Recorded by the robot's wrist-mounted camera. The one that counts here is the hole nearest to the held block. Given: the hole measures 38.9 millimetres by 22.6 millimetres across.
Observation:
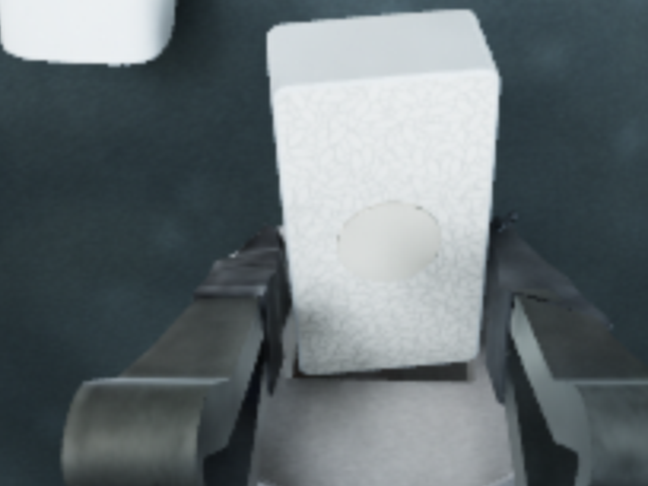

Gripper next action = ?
Twist the held block 8.1° clockwise, as seen from its tail end. Then guide it straight in.
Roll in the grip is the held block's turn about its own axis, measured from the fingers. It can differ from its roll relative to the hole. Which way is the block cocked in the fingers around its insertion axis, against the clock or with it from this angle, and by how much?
Against the clock, 6.8°
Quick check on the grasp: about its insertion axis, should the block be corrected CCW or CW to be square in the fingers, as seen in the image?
CW
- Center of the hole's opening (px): (381, 339)
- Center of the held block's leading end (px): (383, 333)
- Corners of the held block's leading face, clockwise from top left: (295, 306), (459, 291), (476, 361), (301, 377)
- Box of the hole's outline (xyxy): [284, 298, 475, 382]
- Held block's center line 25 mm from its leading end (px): (383, 245)
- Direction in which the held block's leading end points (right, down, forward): [0.05, 0.68, 0.73]
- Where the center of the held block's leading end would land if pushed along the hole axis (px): (383, 338)
